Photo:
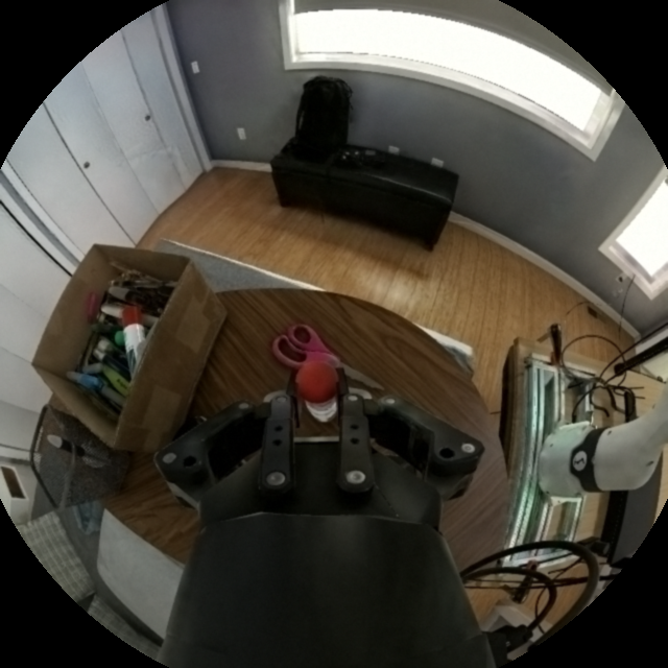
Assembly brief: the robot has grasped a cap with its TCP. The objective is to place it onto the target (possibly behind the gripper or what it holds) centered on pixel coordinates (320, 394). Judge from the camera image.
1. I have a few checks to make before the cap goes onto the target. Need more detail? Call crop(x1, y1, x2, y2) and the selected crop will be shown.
crop(270, 330, 380, 440)
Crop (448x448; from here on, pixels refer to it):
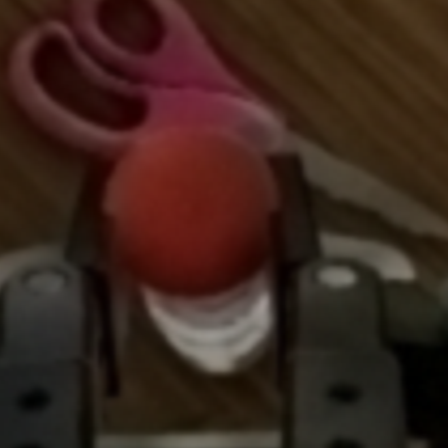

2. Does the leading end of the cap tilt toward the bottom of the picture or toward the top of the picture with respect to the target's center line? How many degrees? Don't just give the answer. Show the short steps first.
Leading end at (197,229)
20 mm back along its center line: (193,214)
If it were straight, that would be at (190,201)
The difference has a component of 12.8 px toward the bottom of the picture
At about 6.37 px/mm, that's 12.8 / 6.37 = 2.0 mm
Its top leans asin(2.0 / 20) = 6° that way, so its leading end points toward the top of the picture
Answer: 6° up

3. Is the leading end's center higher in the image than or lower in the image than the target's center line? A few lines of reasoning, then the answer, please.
Leading end at (197,229), target at (204,261)
Gap along the axis ≈ 6.5 mm
Pushed straight on, it lands at (199,236)
Its miss has a component of 25.0 px toward the top of the picture
Scale that way ≈ 5.53 px/mm
Offset = 25.0 / 5.53 = 4.5 mm
Answer: Higher

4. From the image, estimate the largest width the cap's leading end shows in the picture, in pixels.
156

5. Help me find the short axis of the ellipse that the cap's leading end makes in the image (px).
151

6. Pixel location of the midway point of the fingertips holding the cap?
(196,211)

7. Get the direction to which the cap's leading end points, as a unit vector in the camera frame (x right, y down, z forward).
[-0.03, 0.31, 0.95]

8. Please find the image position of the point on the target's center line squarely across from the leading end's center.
(203,254)

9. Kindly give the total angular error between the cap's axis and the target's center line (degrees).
6
